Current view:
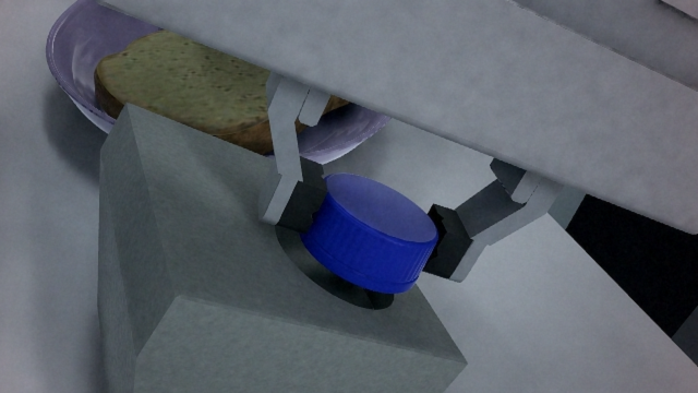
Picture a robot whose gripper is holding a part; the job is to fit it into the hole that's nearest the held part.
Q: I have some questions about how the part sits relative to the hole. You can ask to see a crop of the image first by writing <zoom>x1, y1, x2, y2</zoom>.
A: <zoom>260, 133, 520, 393</zoom>
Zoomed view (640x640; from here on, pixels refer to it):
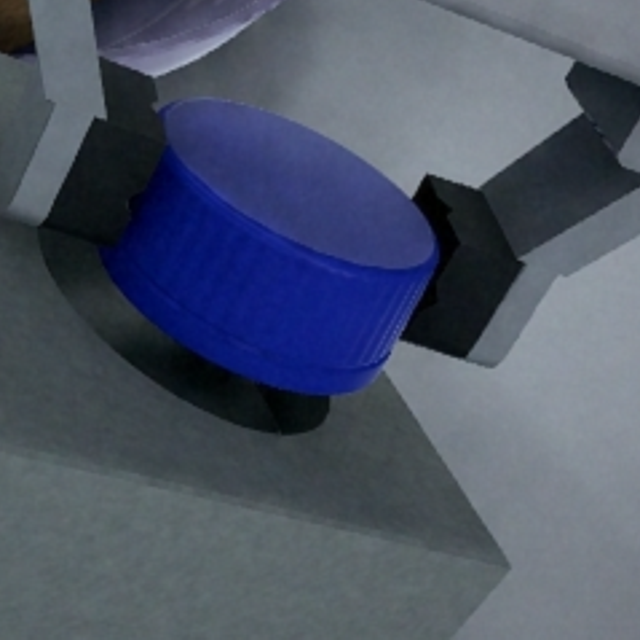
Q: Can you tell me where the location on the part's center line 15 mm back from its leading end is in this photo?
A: (292, 199)
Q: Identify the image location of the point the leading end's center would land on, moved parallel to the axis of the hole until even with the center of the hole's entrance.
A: (214, 330)
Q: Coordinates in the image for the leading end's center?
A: (240, 294)
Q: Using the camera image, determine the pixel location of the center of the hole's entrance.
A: (188, 310)
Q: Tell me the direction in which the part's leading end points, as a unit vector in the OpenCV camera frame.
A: [-0.42, 0.82, 0.38]
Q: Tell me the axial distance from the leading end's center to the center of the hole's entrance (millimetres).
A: 6 mm
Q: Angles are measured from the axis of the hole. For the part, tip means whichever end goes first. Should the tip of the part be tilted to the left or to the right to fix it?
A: The tip should be tilted to the left.
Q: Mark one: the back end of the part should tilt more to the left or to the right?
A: right
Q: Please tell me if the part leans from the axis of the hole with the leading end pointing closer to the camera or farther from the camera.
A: Farther
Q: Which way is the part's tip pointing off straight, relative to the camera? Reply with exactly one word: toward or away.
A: away
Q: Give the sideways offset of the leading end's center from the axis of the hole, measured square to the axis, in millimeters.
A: 4 mm
